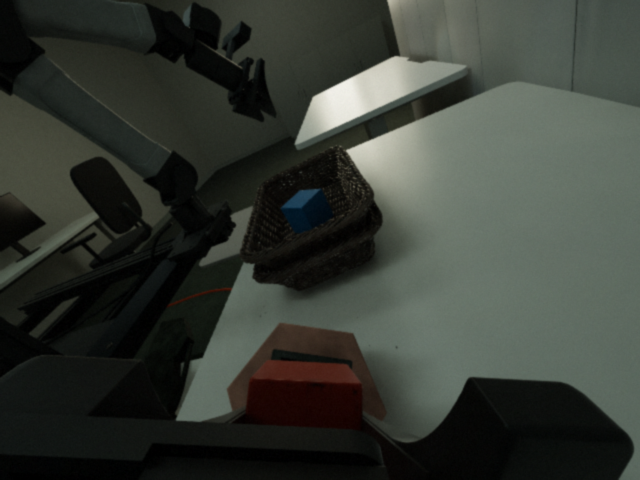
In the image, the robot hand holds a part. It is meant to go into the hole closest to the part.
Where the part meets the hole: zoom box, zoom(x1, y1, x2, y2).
zoom(210, 270, 420, 480)
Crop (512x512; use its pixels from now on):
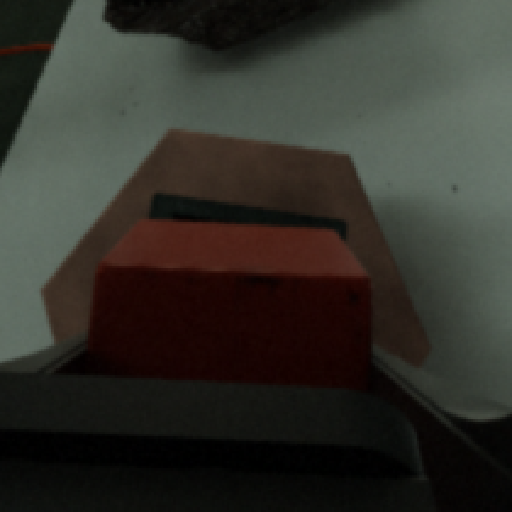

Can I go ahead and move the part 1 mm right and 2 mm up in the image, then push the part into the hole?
Not yet. That move goes the wrong way. Tilt the part's back end 6° up in the image, pivoting on its leading end. Roll it 5° clockwise, as seen from its back end. Move the part 1 mm right and 2 mm down in the image. Then push it straight in.

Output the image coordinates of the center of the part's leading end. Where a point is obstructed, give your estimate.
(230, 336)

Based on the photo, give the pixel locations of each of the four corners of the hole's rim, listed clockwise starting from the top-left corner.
(165, 211), (330, 236), (311, 438), (130, 410)

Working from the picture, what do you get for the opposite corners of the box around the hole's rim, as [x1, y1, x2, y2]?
[130, 211, 330, 438]

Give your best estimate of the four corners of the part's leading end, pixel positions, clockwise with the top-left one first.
(138, 217), (336, 228), (330, 464), (115, 453)

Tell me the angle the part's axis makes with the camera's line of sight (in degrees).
16

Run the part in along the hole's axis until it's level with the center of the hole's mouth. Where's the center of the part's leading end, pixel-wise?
(232, 309)

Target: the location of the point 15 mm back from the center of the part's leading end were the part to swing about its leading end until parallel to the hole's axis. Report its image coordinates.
(229, 350)

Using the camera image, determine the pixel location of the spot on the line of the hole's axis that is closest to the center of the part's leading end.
(233, 347)
